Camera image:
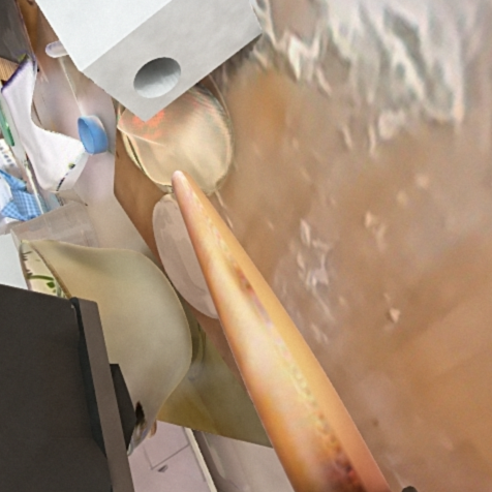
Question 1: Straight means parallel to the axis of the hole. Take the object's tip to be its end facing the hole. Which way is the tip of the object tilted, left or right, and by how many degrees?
Right, 5 degrees
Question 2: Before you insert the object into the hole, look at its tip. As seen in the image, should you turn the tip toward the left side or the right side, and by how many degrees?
The left side, 5 degrees
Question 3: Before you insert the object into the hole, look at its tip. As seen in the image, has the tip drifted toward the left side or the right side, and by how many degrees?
The right side, 5 degrees
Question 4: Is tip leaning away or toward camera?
toward
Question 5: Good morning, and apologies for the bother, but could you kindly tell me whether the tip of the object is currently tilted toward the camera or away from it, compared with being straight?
Toward
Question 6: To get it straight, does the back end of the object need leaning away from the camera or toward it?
Toward the camera
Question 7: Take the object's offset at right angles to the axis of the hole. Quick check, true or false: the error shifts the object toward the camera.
True
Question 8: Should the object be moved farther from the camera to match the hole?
Yes
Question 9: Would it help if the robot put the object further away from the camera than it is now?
Yes
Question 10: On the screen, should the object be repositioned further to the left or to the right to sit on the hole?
It should be repositioned further to the right.
